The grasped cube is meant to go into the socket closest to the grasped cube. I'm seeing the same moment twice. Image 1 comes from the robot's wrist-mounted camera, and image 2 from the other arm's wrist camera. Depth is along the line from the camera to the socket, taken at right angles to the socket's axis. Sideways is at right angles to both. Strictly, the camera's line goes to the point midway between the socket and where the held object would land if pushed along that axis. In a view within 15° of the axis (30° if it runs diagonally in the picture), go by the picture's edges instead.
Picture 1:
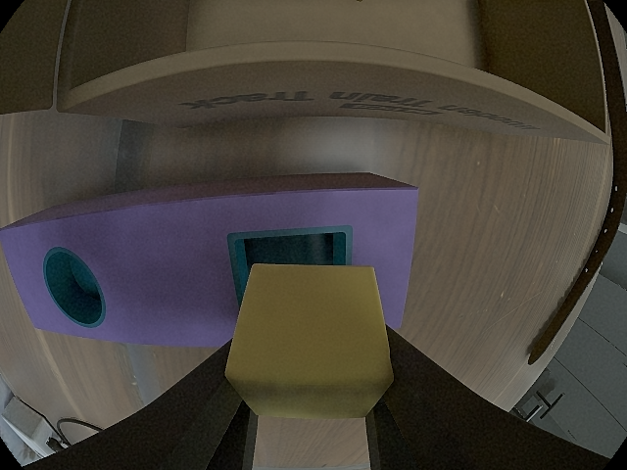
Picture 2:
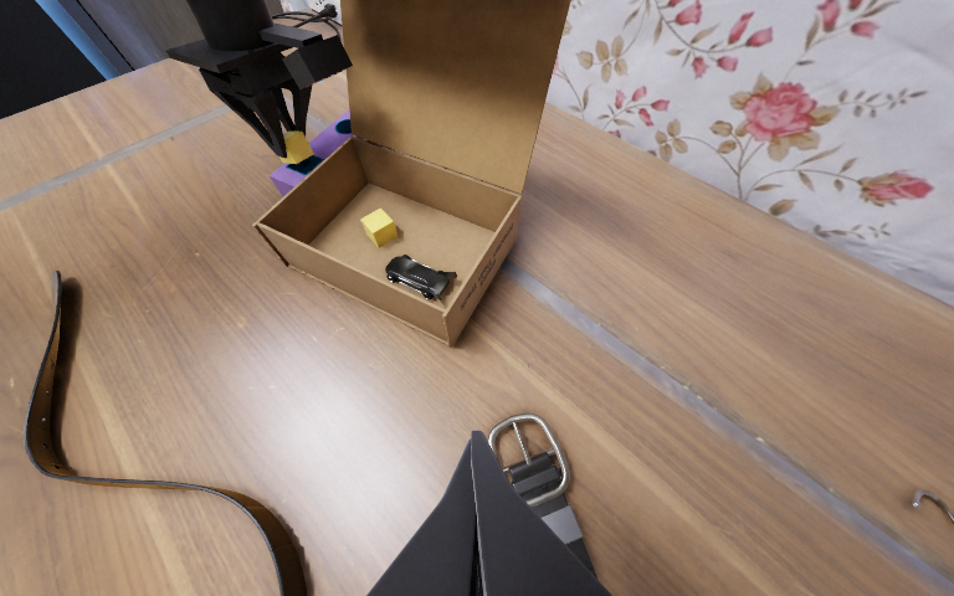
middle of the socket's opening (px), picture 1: [293, 285]
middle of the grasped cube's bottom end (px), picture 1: [312, 301]
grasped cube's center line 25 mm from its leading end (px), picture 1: [309, 403]
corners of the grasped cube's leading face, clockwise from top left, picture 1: [251, 261], [374, 263], [358, 329], [266, 327]
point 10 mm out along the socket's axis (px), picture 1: [296, 306]
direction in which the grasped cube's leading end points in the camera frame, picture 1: [0.02, -0.60, 0.80]
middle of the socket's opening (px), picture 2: [304, 163]
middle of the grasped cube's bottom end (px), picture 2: [298, 159]
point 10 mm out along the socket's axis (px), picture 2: [300, 155]
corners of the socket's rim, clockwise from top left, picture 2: [286, 166], [303, 152], [322, 159], [305, 174]
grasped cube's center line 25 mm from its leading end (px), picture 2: [286, 136]
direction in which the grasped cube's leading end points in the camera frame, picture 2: [0.20, 0.72, 0.67]
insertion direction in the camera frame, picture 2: [0.01, 0.50, 0.86]
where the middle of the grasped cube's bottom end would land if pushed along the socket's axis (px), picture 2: [302, 165]
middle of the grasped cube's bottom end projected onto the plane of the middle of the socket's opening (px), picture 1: [308, 284]
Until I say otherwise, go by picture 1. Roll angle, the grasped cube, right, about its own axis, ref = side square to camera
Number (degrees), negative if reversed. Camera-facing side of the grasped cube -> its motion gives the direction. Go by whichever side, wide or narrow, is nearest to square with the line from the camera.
-1
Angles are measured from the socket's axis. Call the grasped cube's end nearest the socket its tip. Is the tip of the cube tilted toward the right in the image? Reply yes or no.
yes
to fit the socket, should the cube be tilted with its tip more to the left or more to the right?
left
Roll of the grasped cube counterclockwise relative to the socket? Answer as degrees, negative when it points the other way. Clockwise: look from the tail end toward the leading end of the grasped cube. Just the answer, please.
-1
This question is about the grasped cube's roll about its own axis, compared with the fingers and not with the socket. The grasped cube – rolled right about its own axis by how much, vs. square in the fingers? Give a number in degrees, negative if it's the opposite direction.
0
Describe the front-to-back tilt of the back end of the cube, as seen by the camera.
Leaning away from the camera
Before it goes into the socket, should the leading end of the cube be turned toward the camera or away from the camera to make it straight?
away
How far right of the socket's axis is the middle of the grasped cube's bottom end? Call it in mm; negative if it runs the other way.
4
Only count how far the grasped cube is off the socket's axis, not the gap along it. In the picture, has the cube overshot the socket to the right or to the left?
It has overshot to the right.
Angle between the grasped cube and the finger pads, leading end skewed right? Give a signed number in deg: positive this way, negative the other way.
1
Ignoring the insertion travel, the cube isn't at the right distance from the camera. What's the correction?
Bring it closer to the camera.
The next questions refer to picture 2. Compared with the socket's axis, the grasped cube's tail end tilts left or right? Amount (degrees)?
left, 1 degree
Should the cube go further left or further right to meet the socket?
right
